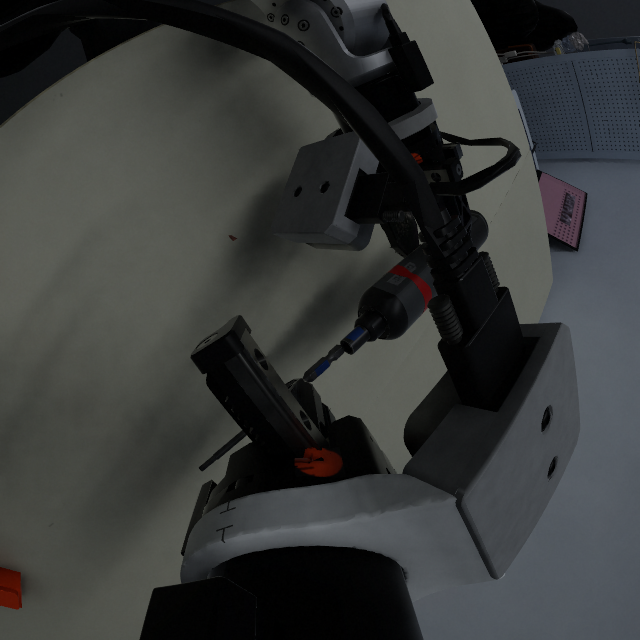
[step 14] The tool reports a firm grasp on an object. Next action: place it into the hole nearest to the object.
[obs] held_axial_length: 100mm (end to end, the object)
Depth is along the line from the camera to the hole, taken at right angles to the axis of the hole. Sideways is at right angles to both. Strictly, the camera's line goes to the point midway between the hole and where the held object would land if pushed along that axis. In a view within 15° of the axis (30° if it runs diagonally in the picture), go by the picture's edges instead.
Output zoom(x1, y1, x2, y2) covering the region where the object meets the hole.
zoom(290, 310, 390, 410)
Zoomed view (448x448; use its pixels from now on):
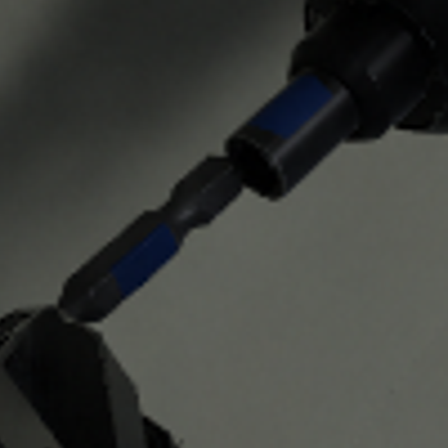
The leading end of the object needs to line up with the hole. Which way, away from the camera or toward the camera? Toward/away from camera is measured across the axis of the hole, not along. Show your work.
Leading end at [228, 172], hole at [254, 168]
Gap along the axis ≈ 0.7 mm
Pushed straight in, it lands at [231, 169]
Its miss has a component of 16.9 px away from the camera
Scale that way ≈ 3.72 px/mm
Offset = 16.9 / 3.72 = 4.5 mm
Answer: toward
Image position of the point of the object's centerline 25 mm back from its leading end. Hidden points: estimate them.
[88, 296]
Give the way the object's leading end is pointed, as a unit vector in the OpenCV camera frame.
[0.69, -0.56, 0.45]
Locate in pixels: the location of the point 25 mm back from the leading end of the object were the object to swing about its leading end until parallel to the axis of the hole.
[90, 296]
